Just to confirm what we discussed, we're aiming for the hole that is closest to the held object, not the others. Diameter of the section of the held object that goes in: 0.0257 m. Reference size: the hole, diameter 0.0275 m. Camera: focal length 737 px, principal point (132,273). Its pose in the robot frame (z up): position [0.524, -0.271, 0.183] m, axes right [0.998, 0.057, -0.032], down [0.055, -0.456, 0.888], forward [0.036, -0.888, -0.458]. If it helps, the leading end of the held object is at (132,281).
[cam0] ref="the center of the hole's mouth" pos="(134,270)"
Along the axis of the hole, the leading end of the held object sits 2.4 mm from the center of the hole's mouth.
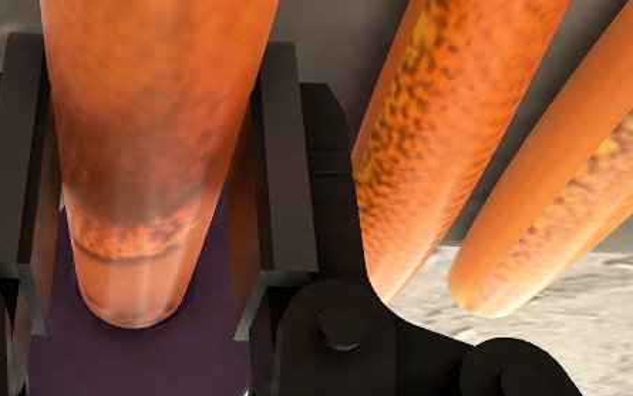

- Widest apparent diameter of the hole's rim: 127 px
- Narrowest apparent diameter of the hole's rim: 112 px
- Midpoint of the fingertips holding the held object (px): (147,115)
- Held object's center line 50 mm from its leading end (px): (145,133)
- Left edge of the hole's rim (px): (71,261)
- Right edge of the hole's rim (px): (198,278)
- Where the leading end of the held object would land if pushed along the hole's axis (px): (131,286)
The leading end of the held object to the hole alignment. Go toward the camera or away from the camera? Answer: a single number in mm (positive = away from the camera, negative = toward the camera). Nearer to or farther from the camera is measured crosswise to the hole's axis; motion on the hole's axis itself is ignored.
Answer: 4.1
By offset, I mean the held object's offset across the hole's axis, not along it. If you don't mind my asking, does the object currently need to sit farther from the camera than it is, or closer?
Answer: farther
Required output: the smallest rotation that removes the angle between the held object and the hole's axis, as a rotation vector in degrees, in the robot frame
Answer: [0, 0, -1]
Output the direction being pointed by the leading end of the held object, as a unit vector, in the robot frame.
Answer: [0.02, -1.00, 0.00]
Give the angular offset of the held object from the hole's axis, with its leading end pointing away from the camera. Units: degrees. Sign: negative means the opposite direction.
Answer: 0.3
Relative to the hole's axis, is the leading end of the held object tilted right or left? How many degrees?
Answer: Right, 1.0 degrees
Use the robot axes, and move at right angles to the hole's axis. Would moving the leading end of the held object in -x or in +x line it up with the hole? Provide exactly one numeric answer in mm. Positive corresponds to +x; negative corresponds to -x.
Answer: 0.6
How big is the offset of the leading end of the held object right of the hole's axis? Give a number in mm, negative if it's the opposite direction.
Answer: -0.2
